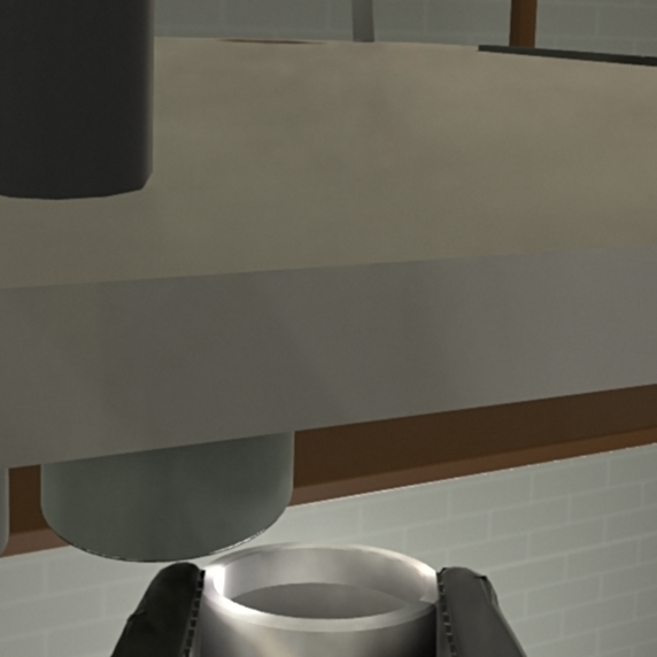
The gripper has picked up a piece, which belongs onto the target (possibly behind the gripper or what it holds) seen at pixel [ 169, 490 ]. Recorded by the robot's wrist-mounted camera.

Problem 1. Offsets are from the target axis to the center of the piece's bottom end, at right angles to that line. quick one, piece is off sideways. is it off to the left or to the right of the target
to the right
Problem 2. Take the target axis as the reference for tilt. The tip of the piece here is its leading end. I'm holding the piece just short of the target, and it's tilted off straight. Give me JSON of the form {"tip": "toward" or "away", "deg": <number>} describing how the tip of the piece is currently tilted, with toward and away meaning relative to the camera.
{"tip": "away", "deg": 15.7}
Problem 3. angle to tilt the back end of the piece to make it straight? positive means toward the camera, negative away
-15.7°
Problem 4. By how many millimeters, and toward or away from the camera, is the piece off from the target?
3.6 mm toward the camera.
